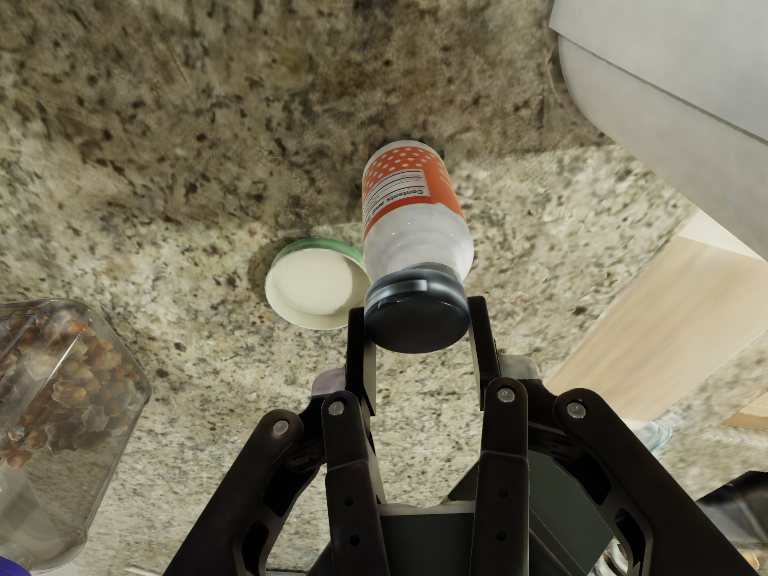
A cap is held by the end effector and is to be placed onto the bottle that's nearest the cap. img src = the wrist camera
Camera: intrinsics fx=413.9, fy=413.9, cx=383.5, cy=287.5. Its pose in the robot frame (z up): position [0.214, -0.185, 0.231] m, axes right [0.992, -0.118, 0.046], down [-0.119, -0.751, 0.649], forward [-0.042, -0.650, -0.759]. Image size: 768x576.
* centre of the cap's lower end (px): (414, 300)
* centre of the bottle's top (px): (424, 292)
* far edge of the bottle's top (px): (429, 319)
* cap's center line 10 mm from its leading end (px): (416, 321)
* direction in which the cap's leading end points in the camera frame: [0.00, -0.80, 0.60]
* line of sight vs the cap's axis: 55 degrees
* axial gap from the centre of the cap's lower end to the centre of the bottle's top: 5.8 mm
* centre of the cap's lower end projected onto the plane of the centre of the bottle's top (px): (413, 290)
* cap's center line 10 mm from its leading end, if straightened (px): (417, 317)
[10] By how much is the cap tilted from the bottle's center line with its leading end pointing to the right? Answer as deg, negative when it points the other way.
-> 4
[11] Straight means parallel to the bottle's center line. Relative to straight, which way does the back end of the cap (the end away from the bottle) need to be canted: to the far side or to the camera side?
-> Camera side
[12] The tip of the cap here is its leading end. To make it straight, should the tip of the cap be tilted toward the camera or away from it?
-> The tip should be tilted 12° away from the camera.
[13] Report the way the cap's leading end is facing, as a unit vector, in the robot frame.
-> [0.06, 0.21, -0.98]
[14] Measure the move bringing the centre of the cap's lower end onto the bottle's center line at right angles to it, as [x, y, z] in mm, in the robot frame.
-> [4.7, -2.0, 0.0]
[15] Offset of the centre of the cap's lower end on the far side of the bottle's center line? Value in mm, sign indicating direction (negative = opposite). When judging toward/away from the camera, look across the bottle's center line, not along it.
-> -2.2
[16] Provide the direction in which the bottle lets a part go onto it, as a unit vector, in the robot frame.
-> [0.00, 0.00, -1.00]
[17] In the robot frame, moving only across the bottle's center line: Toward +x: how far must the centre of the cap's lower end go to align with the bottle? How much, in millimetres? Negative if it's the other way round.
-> 4.7
